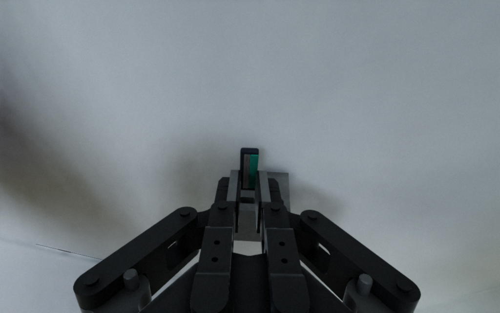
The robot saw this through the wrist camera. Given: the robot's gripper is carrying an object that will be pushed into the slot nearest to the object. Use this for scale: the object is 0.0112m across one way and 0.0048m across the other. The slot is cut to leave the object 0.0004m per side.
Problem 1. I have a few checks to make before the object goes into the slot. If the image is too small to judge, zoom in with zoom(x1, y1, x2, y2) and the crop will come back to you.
zoom(200, 130, 300, 230)
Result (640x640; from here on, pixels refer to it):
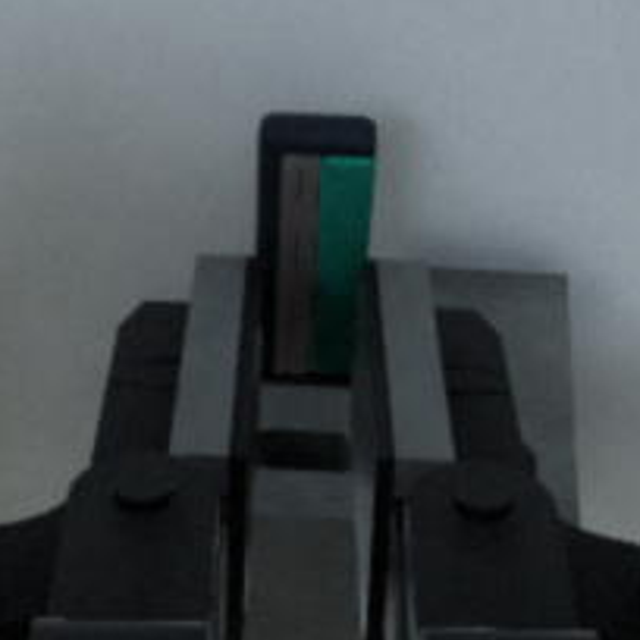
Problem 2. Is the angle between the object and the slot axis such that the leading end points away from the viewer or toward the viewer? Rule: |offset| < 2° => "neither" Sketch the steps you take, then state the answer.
Leading end at (304, 369)
30 mm back along its center line: (315, 186)
If it were straight, that would be at (309, 182)
The difference has a component of 3.7 px toward the viewer
At about 7.64 px/mm, that's 3.7 / 7.64 = 0.5 mm
Its back end leans asin(0.5 / 30) = 1° that way, so its leading end points away from the viewer
Answer: neither
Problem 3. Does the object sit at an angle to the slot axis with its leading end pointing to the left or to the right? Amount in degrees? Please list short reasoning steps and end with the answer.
Leading end at (304, 369)
30 mm back along its center line: (315, 186)
If it were straight, that would be at (309, 182)
The difference has a component of 5.6 px to the right
At about 10.36 px/mm, that's 5.6 / 10.36 = 0.5 mm
Its back end leans asin(0.5 / 30) = 1° that way, so its leading end points to the left
Answer: 1° left
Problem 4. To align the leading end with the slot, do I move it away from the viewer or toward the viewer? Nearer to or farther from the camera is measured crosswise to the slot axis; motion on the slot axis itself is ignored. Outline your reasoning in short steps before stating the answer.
Leading end at (304, 369), slot at (301, 450)
Gap along the axis ≈ 21.4 mm
Pushed straight in, it lands at (302, 479)
Its miss has a component of 29.5 px toward the viewer
Scale that way ≈ 7.14 px/mm
Offset = 29.5 / 7.14 = 4.1 mm
Answer: Away
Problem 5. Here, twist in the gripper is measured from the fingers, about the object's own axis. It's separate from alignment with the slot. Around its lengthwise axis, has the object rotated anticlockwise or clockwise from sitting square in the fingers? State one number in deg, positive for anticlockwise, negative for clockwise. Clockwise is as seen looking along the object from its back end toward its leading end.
-1
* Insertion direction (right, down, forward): [-0.02, 0.68, 0.73]
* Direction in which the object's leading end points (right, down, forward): [-0.04, 0.67, 0.74]
